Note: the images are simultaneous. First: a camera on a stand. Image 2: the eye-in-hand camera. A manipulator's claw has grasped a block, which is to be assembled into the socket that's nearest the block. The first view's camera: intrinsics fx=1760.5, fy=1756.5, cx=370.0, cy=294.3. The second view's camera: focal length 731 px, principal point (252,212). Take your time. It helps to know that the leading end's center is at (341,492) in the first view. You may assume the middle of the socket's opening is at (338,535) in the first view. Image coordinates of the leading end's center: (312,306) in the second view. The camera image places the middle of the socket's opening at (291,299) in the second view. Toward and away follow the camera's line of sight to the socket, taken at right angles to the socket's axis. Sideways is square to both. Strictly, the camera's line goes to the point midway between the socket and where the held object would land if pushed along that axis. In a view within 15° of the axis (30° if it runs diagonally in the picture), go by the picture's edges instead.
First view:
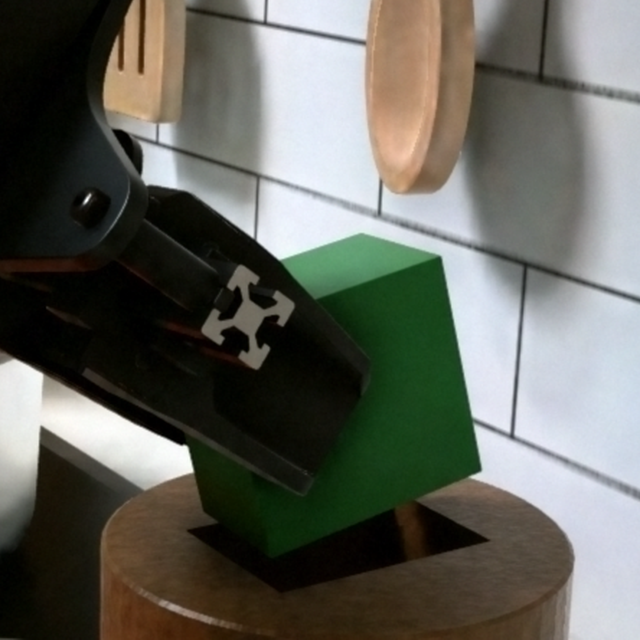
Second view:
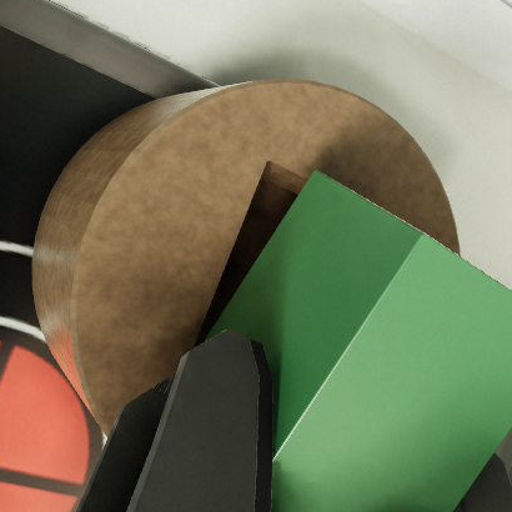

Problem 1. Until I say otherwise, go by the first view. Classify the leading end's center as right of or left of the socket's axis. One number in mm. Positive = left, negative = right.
0
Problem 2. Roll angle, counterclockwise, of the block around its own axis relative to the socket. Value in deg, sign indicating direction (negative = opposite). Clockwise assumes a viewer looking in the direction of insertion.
-7
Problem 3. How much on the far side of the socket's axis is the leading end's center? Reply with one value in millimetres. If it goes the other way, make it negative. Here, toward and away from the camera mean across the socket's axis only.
0
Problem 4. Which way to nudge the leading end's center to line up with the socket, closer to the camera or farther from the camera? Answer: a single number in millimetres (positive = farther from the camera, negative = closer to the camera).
0
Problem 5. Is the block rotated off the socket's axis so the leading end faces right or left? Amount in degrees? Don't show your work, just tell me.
13° right
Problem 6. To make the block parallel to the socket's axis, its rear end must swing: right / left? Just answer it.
Right
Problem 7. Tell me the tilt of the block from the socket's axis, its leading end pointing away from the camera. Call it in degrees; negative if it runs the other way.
3
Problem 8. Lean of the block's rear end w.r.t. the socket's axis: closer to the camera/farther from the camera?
Closer
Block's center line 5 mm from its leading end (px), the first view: (335,464)
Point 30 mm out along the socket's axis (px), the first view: (346,358)
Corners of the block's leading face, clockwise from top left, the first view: (202,512), (402,433), (483,471), (271,559)
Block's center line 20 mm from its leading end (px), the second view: (359,358)
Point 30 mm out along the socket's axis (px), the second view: (394,342)
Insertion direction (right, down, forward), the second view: [-0.42, -0.09, 0.90]
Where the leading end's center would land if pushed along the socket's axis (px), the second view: (291,297)
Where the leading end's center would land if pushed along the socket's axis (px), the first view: (339,534)
